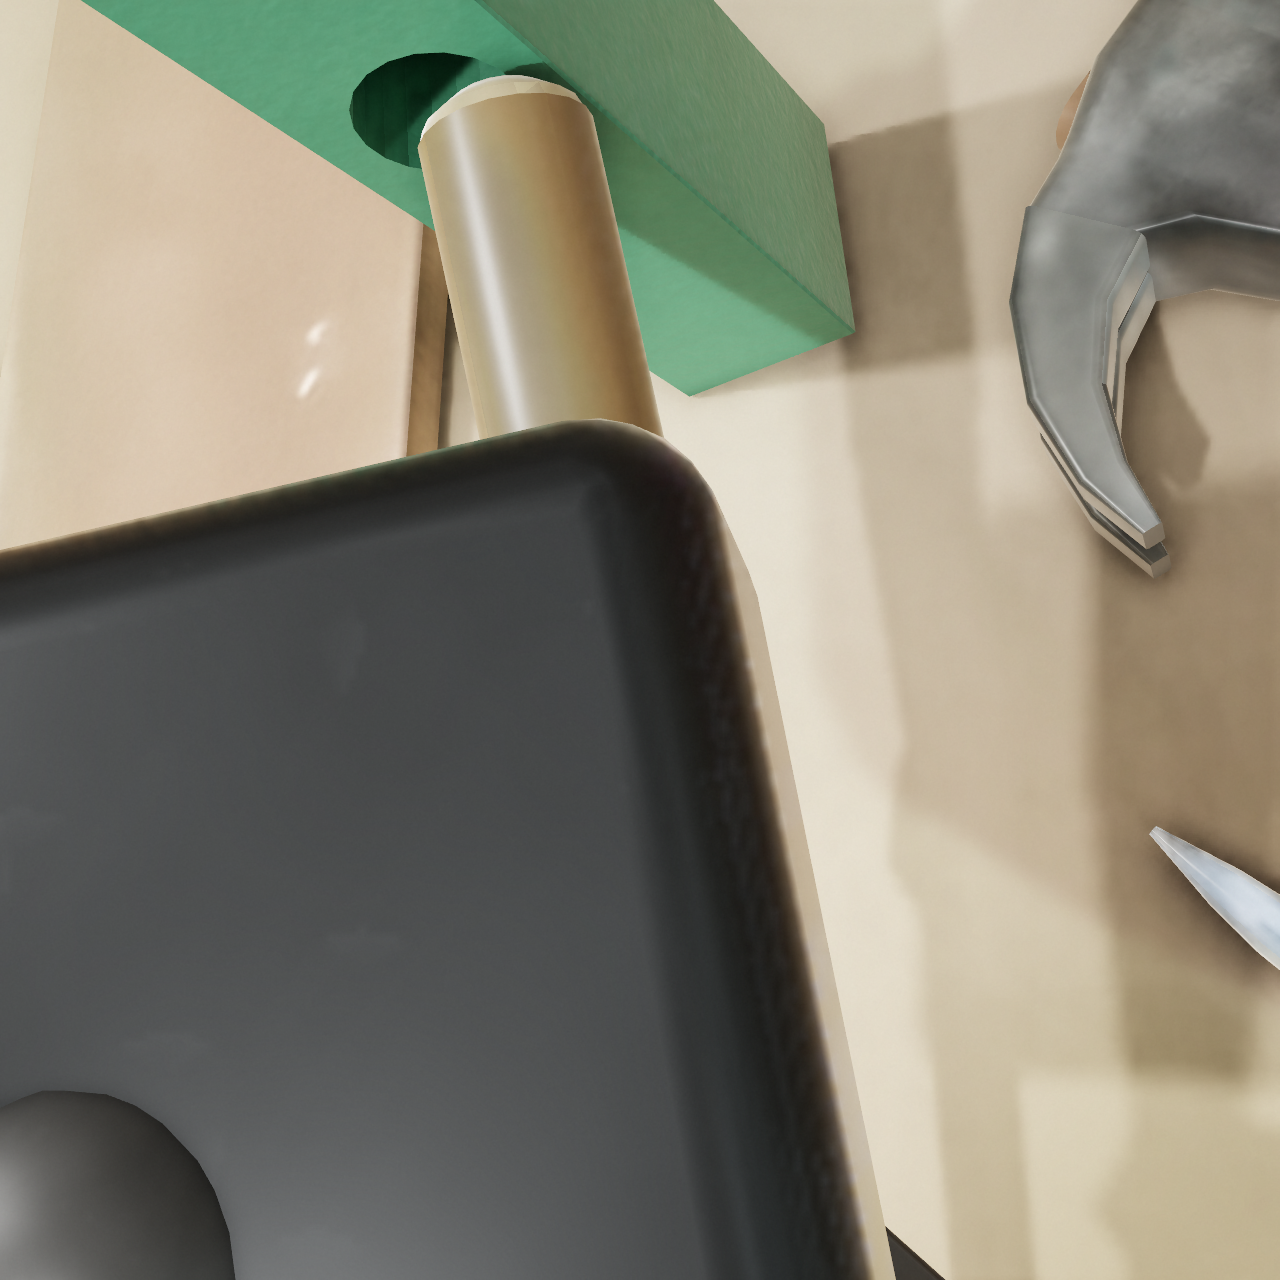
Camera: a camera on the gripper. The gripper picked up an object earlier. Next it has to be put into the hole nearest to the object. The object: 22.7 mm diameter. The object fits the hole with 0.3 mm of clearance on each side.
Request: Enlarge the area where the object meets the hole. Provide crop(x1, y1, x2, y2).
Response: crop(200, 0, 800, 600)
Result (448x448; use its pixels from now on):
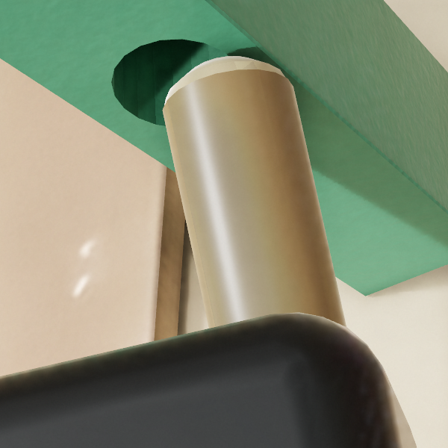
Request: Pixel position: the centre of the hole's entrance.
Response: (178,85)
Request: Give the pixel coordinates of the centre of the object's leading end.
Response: (221,72)
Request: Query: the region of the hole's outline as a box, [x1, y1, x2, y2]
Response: [112, 39, 244, 126]
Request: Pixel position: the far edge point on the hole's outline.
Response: (182,127)
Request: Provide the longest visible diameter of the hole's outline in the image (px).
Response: 132 px
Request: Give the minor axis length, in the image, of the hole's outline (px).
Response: 87 px
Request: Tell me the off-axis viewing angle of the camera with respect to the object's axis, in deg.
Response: 64°
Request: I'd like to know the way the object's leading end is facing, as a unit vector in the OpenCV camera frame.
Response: [-0.21, -0.97, 0.06]
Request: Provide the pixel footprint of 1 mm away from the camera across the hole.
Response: 3.7
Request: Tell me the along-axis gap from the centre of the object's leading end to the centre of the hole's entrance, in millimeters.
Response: 3 mm
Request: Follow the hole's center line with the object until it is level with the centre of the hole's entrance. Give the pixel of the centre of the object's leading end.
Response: (220,58)
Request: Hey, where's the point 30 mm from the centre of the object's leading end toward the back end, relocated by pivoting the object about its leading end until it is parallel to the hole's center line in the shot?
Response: (232,225)
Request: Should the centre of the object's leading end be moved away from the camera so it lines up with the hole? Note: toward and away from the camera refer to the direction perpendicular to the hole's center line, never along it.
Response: Yes
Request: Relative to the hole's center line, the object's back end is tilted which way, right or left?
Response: Right
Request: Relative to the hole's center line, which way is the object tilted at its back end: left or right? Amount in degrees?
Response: Right, 8°
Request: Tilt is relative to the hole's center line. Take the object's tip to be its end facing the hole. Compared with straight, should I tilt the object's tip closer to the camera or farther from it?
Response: Farther from the camera.
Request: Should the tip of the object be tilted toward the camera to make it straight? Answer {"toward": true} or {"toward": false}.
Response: {"toward": false}
